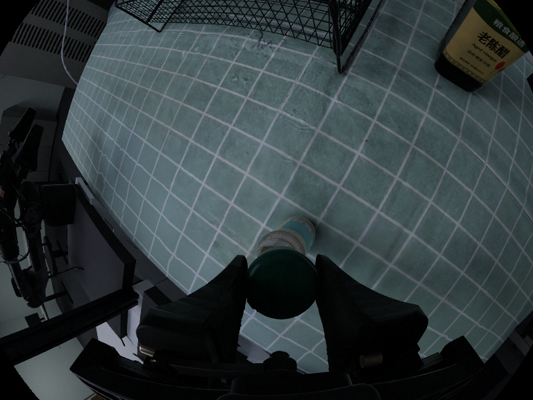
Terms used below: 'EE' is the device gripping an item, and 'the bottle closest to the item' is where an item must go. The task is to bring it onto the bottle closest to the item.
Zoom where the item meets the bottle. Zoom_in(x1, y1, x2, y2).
zoom_in(230, 220, 360, 350)
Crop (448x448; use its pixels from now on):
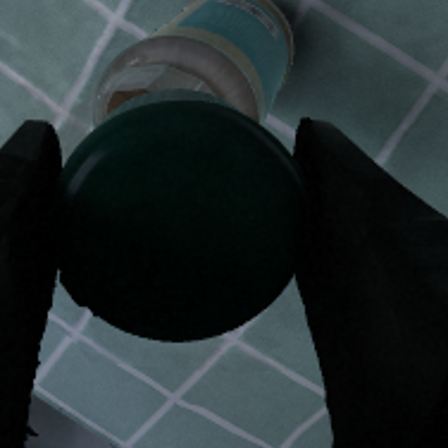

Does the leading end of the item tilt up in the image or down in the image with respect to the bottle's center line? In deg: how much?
6 degrees down

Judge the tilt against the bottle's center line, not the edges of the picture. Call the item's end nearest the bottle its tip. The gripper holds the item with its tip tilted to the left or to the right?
The tip is tilted to the left.
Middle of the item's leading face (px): (176, 184)
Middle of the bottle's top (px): (137, 163)
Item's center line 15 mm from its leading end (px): (176, 216)
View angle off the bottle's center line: 29 degrees
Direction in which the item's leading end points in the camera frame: [0.07, 0.03, 1.00]
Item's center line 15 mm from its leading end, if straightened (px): (149, 223)
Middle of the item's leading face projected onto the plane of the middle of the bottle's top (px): (187, 166)
